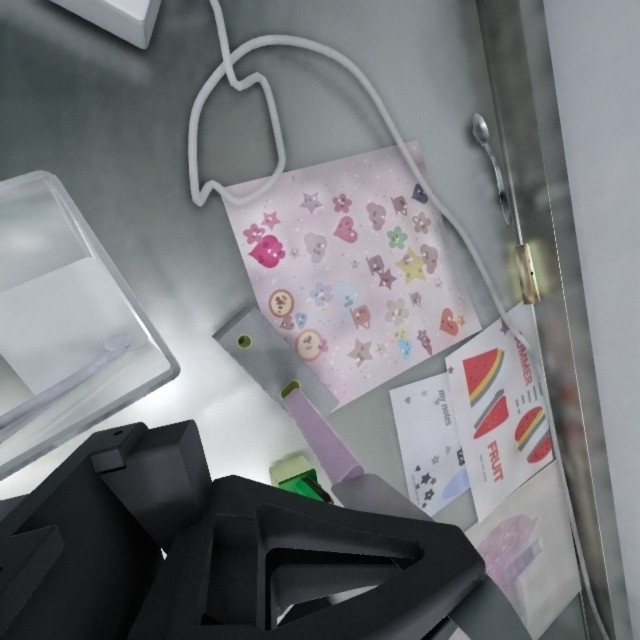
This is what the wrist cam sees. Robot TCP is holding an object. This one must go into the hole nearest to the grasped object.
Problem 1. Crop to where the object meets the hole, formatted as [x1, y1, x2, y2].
[250, 340, 350, 440]
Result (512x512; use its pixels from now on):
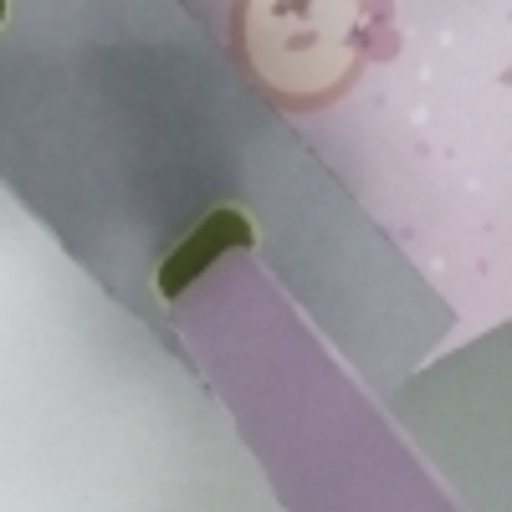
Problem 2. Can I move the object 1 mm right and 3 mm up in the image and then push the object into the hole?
Not yet. Swing the object's tail end 7° right and 4° up in the image, pivoting on its leading end. Then make that move, and push it straight in.
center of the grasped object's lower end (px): [213, 286]
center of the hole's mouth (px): [206, 258]
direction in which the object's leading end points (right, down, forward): [-0.31, -0.11, 0.94]
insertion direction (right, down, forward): [-0.42, -0.04, 0.91]
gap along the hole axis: 5 mm
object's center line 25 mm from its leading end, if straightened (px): [281, 335]
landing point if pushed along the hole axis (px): [201, 277]
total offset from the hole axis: 3 mm
